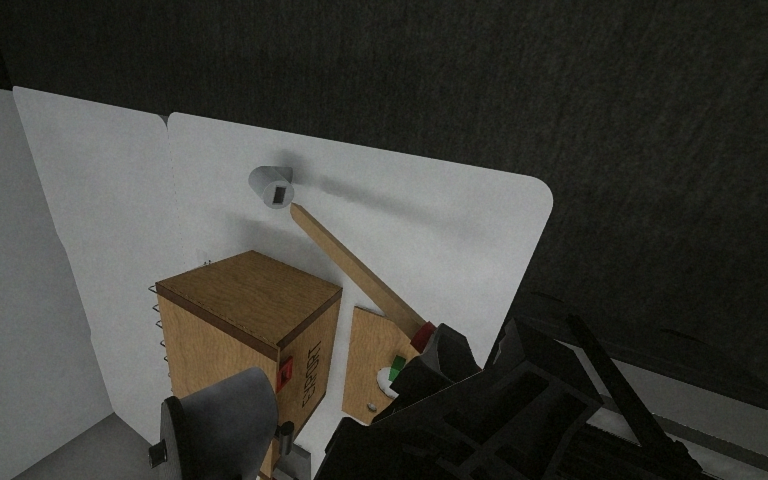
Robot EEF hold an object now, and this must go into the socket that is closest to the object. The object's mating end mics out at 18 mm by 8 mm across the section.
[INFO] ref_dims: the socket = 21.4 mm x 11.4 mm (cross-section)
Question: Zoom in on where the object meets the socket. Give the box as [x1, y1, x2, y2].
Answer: [240, 150, 340, 250]
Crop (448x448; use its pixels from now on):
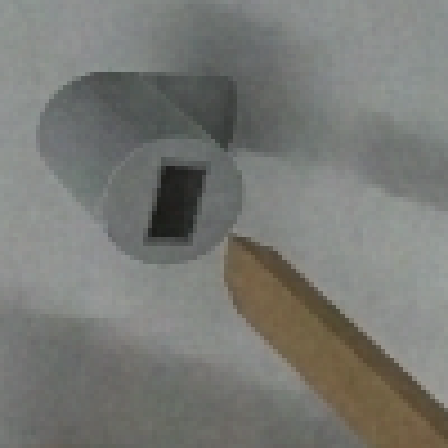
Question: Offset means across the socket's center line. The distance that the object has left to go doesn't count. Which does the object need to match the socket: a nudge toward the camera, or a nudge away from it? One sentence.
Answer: It needs a nudge toward the camera.
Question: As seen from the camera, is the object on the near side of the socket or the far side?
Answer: far
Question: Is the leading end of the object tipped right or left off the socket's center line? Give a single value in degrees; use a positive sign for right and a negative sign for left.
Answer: -1
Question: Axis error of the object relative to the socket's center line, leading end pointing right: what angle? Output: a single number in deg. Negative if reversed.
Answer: -1
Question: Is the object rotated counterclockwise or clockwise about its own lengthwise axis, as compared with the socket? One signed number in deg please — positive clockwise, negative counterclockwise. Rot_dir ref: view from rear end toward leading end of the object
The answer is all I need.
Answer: -5
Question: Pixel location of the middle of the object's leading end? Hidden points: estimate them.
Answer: (229, 255)
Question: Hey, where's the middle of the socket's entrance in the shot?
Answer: (176, 203)
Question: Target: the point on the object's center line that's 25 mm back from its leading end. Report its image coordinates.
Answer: (277, 301)
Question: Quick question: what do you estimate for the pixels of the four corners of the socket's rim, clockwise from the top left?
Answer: (164, 164), (205, 169), (189, 239), (148, 237)
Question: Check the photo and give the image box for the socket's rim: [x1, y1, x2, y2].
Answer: [148, 164, 205, 239]
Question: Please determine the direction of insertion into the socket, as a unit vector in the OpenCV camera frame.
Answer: [-0.67, -0.55, 0.49]
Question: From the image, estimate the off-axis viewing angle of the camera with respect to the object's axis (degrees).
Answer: 39
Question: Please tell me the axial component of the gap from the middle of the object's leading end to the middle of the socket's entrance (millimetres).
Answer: 21
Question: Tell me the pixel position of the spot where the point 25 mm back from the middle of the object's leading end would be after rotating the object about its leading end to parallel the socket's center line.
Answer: (276, 302)
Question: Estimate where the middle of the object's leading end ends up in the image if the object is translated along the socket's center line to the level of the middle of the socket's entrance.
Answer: (193, 218)
